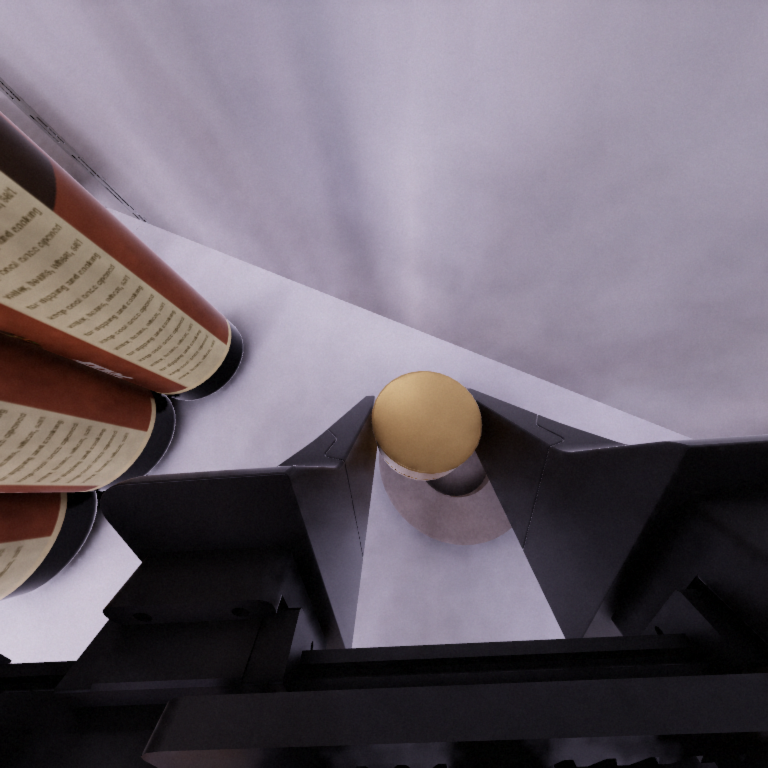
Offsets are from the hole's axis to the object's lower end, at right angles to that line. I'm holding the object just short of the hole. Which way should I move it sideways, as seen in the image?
Right.

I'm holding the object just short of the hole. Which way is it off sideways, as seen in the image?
Left.

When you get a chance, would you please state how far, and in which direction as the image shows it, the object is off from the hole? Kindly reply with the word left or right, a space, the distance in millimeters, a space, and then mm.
left 18 mm

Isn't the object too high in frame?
Yes

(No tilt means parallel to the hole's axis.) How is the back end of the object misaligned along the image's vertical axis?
Tilted up

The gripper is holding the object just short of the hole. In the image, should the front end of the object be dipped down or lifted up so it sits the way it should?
up

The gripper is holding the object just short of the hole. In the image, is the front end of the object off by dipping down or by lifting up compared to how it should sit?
down

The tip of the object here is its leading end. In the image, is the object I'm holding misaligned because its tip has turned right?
No

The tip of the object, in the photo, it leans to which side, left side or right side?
left

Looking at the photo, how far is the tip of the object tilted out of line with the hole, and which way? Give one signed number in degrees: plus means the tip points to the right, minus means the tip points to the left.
-3°
